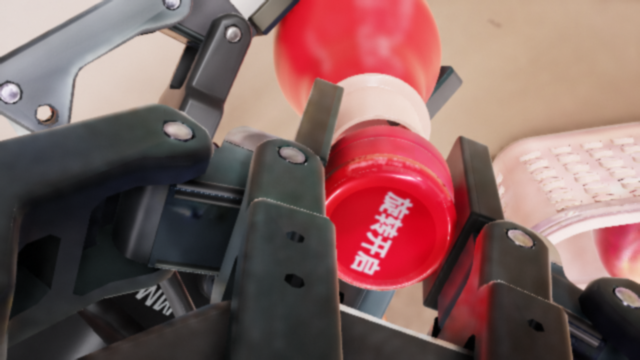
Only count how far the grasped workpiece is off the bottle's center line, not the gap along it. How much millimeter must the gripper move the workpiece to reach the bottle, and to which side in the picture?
0.7 mm to the left
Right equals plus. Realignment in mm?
-0.7 mm
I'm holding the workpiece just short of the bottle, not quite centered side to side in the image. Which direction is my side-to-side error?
Rightward.
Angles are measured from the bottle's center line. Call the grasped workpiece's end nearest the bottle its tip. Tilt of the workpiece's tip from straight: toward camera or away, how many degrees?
Away, 2°
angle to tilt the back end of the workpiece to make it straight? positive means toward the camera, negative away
-2°
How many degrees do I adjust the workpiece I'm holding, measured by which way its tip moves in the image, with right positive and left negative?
-5°
